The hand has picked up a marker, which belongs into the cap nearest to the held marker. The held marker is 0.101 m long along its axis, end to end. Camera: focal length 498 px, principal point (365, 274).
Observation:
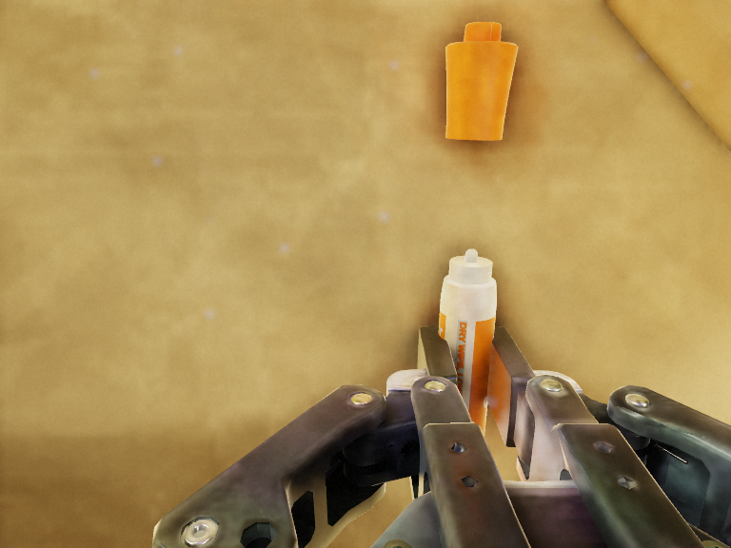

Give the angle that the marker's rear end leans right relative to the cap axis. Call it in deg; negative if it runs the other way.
1
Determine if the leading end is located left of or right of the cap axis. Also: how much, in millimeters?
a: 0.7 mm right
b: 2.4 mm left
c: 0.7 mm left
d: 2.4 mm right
d
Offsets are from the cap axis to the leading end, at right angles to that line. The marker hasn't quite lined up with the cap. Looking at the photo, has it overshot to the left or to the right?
It has overshot to the right.
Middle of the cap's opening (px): (473, 138)
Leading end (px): (472, 248)
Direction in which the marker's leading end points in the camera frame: [0.01, -0.95, -0.31]
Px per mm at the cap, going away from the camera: 0.2
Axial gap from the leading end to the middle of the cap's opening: 32.0 mm
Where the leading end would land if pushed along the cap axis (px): (482, 138)
